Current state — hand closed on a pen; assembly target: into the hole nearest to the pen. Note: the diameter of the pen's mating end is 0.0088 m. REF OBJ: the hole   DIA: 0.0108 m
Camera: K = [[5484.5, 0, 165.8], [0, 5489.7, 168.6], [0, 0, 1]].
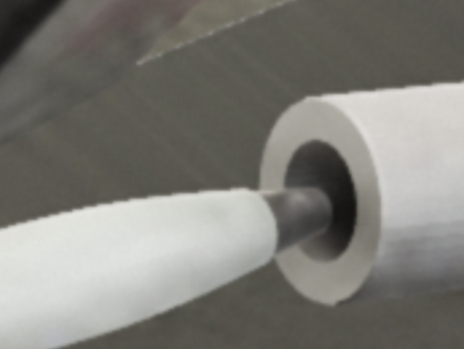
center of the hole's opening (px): x=319, y=201
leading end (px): x=318, y=209
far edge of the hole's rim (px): x=283, y=205
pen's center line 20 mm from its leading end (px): x=153, y=254
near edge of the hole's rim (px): x=356, y=197
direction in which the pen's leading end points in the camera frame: [0.72, -0.19, 0.67]
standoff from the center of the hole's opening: 1.3 mm
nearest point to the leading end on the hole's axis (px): x=308, y=202

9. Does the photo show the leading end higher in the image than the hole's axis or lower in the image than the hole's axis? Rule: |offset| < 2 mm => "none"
none

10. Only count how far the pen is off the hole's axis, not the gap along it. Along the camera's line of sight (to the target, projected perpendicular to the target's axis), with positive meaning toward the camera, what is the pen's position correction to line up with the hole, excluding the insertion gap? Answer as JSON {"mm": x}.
{"mm": -1.4}

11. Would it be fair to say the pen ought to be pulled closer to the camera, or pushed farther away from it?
pushed

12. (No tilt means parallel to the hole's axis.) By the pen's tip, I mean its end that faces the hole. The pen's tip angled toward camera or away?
away

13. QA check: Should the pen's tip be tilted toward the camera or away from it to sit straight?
The tip should be tilted 8° toward the camera.

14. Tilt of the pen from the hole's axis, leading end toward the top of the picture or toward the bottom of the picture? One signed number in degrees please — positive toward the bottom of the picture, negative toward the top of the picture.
-7
